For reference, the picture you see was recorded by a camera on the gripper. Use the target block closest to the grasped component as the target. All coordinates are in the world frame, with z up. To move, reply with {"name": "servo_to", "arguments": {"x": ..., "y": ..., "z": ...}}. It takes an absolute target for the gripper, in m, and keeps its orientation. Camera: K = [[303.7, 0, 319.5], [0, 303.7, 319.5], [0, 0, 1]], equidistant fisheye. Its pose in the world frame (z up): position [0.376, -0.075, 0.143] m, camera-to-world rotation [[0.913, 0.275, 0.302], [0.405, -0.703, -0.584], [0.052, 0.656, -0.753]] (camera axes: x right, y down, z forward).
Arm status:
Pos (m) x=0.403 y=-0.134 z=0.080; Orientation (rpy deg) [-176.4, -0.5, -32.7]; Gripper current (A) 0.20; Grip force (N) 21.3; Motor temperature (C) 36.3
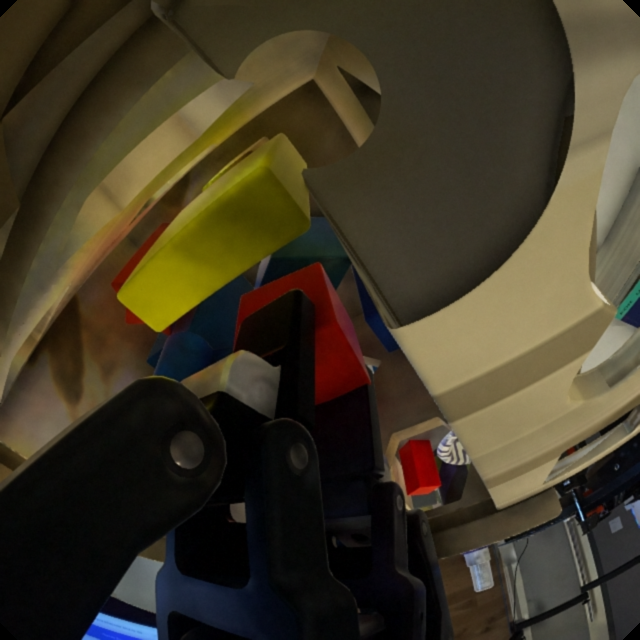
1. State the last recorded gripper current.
0.20 A

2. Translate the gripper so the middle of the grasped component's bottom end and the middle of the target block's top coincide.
{"name": "servo_to", "arguments": {"x": 0.403, "y": -0.134, "z": 0.067}}
